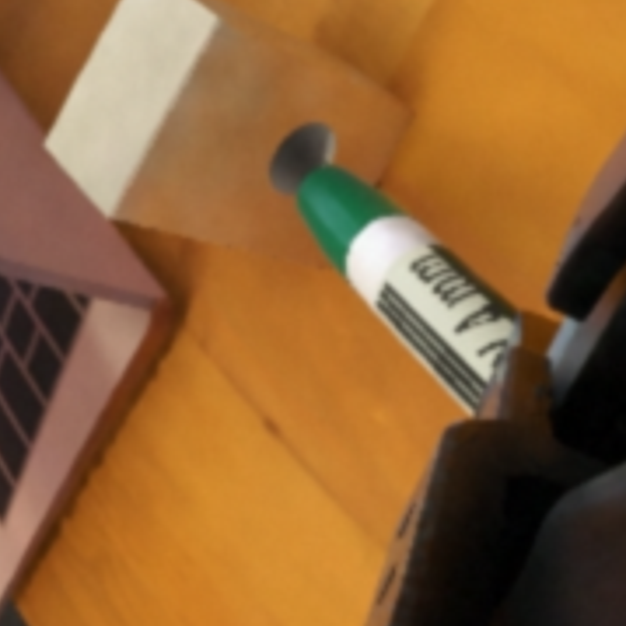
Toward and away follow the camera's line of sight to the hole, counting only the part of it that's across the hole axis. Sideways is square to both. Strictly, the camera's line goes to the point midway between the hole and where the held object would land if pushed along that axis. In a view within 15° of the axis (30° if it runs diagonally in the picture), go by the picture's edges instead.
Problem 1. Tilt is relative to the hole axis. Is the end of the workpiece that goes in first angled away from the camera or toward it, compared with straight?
away
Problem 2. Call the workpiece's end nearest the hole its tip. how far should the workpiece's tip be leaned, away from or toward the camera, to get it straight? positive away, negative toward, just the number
-21°
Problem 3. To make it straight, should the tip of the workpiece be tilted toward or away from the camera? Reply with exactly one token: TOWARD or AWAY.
TOWARD
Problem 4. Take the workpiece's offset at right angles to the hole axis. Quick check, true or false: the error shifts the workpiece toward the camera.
True
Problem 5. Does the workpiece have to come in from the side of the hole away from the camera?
No
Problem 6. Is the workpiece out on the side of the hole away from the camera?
No
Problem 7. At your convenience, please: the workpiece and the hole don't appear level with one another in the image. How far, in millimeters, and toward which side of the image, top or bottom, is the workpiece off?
Toward the bottom, 2.8 mm
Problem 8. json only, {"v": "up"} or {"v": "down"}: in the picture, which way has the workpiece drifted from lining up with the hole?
{"v": "down"}
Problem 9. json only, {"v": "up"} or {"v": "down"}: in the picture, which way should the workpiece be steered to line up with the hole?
{"v": "up"}
